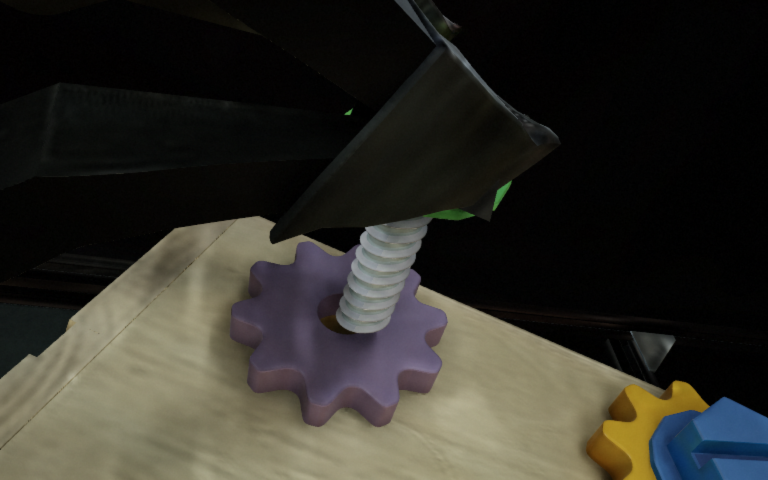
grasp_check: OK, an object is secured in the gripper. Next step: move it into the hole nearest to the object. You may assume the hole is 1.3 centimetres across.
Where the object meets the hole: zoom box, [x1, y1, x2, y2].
[230, 180, 510, 460]
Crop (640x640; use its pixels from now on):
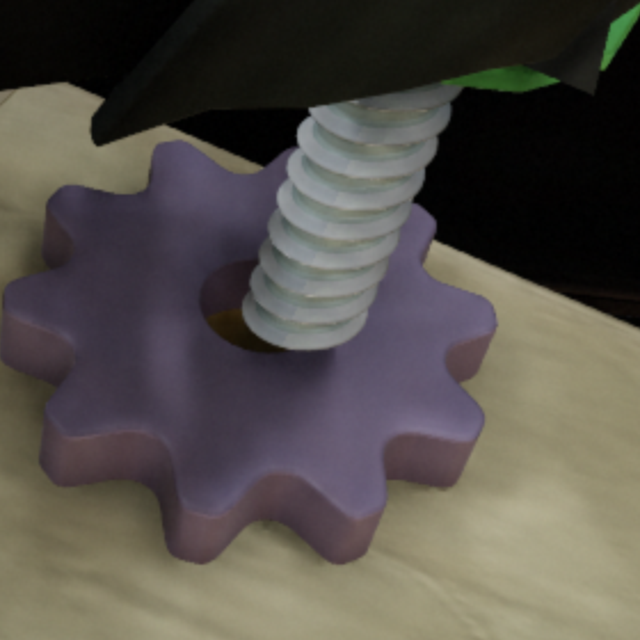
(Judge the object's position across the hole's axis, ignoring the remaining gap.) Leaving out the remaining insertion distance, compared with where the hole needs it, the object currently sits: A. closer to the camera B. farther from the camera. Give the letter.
A
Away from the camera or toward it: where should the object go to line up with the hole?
Away from it
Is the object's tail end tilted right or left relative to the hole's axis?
Right
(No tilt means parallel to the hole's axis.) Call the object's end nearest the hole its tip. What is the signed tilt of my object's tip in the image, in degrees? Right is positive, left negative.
-3°
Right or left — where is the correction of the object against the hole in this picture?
Left
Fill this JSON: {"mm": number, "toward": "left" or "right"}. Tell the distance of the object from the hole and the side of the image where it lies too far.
{"mm": 3.7, "toward": "right"}
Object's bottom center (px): (293, 320)
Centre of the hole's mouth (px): (261, 304)
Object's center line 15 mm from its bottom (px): (330, 221)
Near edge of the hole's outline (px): (248, 349)
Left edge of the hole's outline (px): (201, 287)
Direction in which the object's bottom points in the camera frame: [-0.26, 0.72, 0.64]
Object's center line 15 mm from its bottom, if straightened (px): (323, 217)
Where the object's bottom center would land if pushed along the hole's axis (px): (285, 349)
